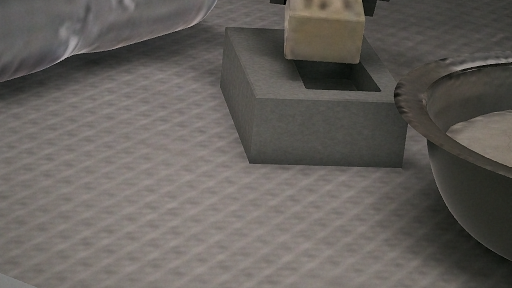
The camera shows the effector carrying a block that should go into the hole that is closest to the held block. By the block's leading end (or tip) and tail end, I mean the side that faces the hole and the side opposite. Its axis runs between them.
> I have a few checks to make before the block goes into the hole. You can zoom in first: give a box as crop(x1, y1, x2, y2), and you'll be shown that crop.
crop(190, 0, 430, 240)
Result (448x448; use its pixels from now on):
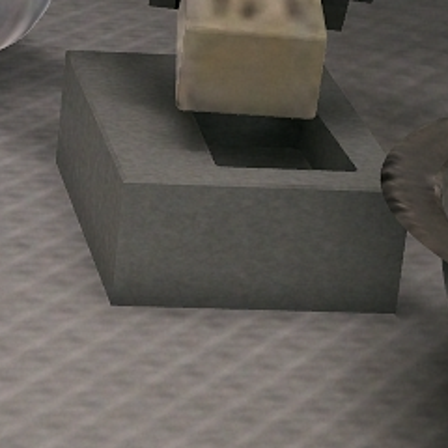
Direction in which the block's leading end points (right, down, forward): [-0.09, 0.82, 0.57]
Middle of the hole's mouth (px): [264, 130]
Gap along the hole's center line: 12.5 mm
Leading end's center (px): [240, 56]

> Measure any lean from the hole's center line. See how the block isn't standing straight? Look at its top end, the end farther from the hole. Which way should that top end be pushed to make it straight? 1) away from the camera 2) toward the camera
1

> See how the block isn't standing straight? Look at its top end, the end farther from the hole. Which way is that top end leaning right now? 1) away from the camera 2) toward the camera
2

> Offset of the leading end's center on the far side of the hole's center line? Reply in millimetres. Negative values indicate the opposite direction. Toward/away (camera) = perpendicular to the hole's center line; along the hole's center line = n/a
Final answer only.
+4.1

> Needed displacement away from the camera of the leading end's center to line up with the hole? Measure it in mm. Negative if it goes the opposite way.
-4.1
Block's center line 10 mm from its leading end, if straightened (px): [246, 5]
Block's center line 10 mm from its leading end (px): [246, 10]

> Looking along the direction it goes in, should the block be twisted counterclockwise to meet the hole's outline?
Yes.

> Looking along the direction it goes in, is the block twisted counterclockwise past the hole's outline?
No.
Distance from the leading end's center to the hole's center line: 7.4 mm
